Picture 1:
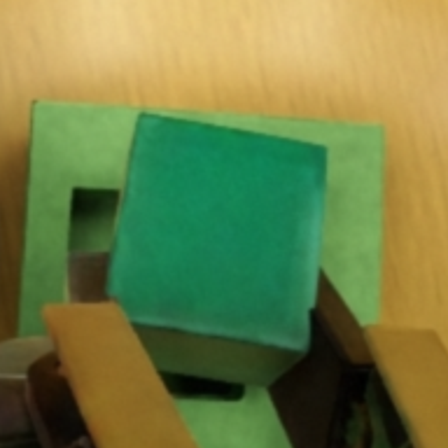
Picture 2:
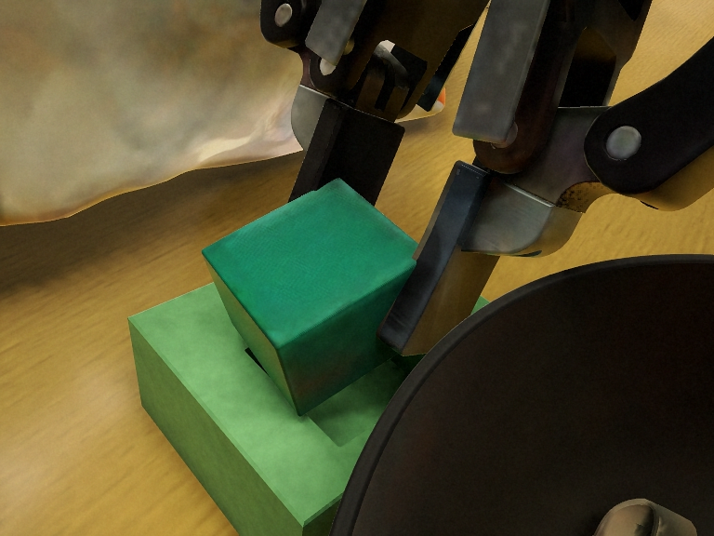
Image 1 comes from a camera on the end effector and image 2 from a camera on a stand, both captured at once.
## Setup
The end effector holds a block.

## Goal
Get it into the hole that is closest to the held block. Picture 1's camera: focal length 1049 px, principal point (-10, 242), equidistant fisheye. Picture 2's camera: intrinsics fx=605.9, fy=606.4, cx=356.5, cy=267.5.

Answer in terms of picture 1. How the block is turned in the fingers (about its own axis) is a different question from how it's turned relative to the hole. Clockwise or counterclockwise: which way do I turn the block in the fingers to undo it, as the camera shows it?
counterclockwise

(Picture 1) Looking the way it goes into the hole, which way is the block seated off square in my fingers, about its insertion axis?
Clockwise

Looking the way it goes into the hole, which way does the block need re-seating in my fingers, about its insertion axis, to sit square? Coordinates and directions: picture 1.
Counterclockwise

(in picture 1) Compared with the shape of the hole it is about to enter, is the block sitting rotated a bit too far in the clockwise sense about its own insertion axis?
Yes

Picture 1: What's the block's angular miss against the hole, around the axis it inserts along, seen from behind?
7 degrees clockwise

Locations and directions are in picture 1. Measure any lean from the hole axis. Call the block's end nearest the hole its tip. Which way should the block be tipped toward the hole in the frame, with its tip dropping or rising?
rising

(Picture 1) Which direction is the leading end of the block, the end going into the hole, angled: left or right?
left

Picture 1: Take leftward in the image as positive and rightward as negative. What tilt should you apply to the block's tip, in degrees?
-2°

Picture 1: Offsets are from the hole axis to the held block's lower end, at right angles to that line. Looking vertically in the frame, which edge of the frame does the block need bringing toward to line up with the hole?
The bottom edge

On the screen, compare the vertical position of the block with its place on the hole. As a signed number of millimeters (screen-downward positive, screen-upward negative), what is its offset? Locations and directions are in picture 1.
-3 mm

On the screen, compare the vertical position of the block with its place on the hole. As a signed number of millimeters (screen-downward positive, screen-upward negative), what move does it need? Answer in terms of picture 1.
+3 mm

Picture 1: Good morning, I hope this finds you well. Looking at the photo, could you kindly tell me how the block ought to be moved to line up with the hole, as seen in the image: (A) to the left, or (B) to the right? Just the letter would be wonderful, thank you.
A

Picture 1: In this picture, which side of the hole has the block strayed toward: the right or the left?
It has strayed toward the right.
